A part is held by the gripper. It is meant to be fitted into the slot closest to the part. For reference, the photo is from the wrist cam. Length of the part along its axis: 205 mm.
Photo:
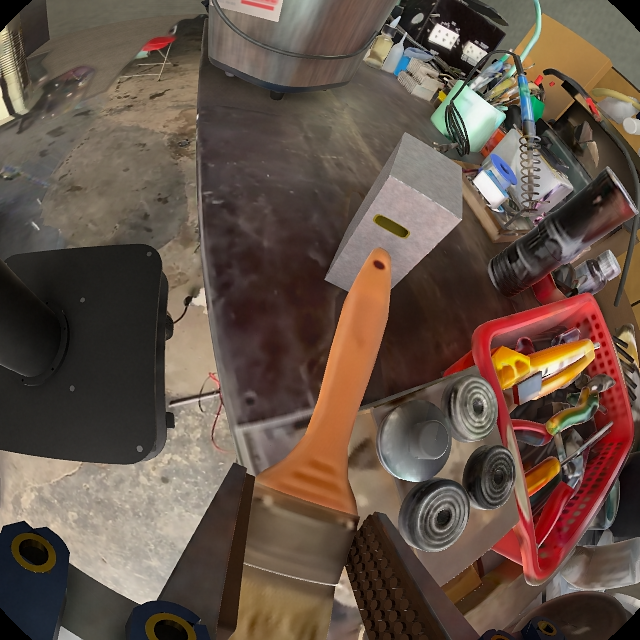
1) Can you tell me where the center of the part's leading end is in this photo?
(382, 250)
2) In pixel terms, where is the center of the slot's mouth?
(391, 226)
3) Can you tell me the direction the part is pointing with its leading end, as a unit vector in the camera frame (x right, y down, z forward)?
[0.30, -0.75, 0.58]
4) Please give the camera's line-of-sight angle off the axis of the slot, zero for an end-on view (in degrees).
41°
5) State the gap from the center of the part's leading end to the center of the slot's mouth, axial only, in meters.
0.0189 m
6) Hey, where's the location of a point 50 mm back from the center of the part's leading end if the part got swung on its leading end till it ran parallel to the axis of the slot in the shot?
(357, 326)
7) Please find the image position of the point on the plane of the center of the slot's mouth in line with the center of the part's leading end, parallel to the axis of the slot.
(388, 229)
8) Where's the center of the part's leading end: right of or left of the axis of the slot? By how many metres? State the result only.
Left, 0.0011 m
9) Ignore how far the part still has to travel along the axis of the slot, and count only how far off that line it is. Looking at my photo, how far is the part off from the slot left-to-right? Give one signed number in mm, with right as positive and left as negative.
-1.1 mm
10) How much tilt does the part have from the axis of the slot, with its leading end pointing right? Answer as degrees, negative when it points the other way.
-2
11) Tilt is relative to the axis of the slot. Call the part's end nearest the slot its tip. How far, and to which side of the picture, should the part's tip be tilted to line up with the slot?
2° to the right
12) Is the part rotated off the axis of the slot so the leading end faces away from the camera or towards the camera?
Away
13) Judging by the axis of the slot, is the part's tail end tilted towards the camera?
Yes
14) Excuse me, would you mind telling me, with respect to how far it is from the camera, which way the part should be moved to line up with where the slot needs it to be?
Nearer the camera
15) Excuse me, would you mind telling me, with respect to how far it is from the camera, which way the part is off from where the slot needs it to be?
Too far from the camera
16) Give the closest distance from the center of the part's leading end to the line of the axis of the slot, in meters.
0.0029 m
